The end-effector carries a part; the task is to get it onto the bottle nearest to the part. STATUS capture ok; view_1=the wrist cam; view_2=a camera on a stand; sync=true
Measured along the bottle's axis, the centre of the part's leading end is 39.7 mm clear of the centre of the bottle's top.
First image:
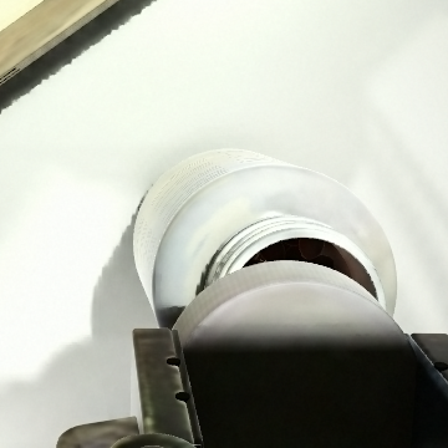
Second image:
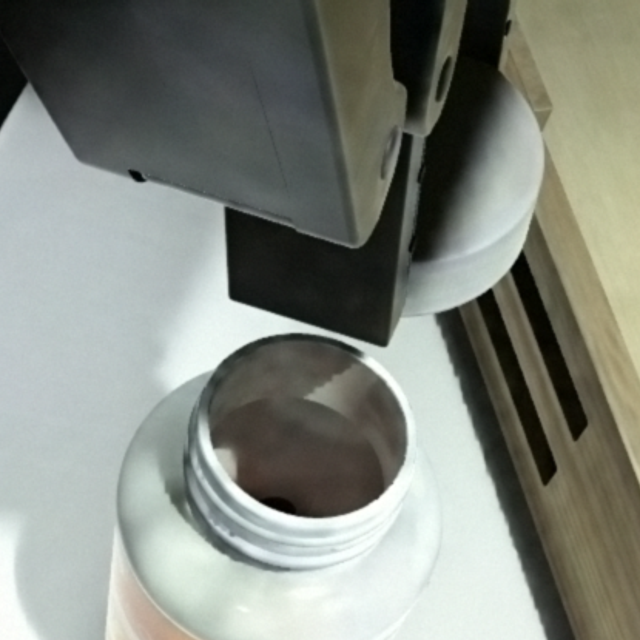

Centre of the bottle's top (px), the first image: x=302, y=313
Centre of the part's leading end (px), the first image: x=281, y=377
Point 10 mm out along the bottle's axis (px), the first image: x=314, y=324
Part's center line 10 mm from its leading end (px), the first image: x=294, y=402
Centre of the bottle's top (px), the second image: x=309, y=426
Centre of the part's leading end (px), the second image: x=380, y=195
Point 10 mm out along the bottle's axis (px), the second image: x=320, y=393
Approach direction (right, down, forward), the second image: [-0.20, 0.39, 0.90]
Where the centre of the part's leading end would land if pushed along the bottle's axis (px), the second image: x=327, y=357
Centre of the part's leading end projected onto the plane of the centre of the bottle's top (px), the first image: x=238, y=321
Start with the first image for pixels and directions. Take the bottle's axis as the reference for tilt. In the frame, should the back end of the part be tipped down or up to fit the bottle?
up
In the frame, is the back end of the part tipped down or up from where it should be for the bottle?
down
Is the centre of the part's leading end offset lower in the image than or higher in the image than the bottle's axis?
Lower
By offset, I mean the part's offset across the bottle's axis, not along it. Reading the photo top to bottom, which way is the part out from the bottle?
Toward the bottom
